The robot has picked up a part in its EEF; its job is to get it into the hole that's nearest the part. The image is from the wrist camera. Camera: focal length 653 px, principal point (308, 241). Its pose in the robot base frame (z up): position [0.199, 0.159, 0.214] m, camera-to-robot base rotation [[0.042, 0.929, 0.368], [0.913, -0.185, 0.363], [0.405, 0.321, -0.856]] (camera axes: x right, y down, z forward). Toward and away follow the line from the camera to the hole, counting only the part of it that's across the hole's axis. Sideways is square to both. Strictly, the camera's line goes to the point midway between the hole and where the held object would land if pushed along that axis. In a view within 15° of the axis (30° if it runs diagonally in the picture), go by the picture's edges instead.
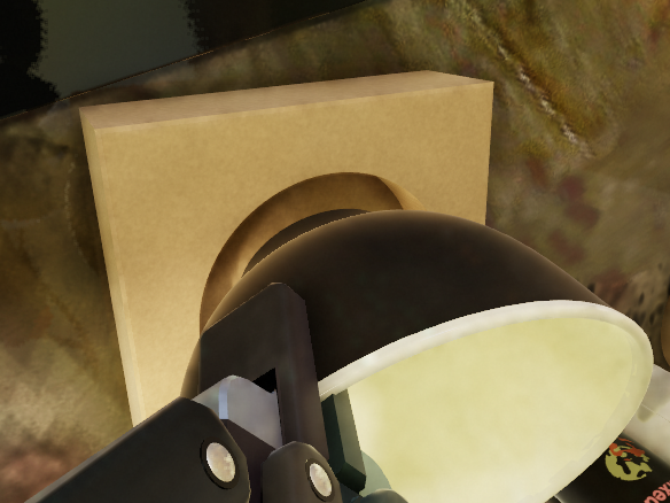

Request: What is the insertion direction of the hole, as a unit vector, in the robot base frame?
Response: [0.00, 0.00, -1.00]

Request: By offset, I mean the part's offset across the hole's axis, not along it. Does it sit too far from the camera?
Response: No.

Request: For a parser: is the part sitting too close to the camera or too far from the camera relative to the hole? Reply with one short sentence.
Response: It is too close to the camera.

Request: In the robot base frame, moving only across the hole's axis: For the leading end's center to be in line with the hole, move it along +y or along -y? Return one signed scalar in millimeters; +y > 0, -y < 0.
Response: 10

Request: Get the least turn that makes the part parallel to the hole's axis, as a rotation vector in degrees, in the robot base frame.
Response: [-4, -22, 0]

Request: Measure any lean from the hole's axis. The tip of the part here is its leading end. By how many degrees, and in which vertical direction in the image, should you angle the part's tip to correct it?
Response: 17° down

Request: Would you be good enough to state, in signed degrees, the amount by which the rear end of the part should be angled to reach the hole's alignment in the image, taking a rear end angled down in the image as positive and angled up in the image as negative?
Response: -17°

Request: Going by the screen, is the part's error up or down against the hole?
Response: The error is up on the screen.

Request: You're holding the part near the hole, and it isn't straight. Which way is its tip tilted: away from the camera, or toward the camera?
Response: toward

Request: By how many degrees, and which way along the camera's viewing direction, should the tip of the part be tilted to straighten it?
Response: 15° away from the camera
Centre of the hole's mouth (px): (332, 306)
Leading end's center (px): (322, 277)
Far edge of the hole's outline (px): (407, 372)
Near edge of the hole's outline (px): (240, 223)
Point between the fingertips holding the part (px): (264, 324)
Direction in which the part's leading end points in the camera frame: [-0.33, -0.65, 0.68]
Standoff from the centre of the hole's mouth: 15 mm
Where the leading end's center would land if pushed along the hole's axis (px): (302, 259)
